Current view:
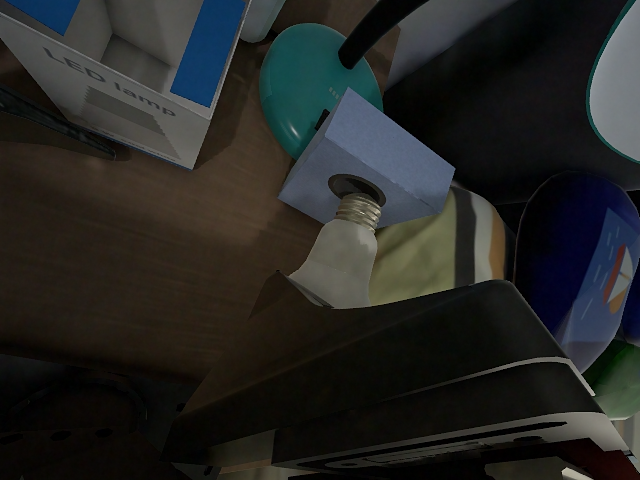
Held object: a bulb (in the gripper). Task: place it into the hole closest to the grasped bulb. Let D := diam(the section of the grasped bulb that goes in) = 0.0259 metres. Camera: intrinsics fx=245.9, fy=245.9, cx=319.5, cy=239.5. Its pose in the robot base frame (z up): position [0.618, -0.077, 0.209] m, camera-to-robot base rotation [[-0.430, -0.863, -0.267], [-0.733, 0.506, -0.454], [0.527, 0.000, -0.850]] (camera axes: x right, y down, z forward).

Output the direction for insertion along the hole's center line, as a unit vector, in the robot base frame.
[0.53, -0.84, 0.00]

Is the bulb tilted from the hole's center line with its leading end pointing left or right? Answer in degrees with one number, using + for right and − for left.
-2

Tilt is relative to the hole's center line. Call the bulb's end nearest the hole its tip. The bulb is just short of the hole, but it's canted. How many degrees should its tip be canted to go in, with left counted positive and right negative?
-2°

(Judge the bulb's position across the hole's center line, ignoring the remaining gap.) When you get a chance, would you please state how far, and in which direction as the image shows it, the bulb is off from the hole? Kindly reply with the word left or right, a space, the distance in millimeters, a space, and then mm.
right 5.8 mm

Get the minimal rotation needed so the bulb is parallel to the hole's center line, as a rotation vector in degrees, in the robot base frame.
[3, 2, -5]

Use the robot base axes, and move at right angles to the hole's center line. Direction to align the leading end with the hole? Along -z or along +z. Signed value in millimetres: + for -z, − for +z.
5.2

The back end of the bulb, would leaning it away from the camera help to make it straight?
No

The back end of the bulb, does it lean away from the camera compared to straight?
Yes
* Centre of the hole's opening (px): (356, 192)
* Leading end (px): (364, 195)
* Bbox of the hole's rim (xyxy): [333, 177, 380, 206]
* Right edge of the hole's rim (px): (379, 201)
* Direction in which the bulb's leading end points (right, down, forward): [0.36, -0.92, 0.14]
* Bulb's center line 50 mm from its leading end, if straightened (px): (334, 271)
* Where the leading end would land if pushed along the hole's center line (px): (365, 194)
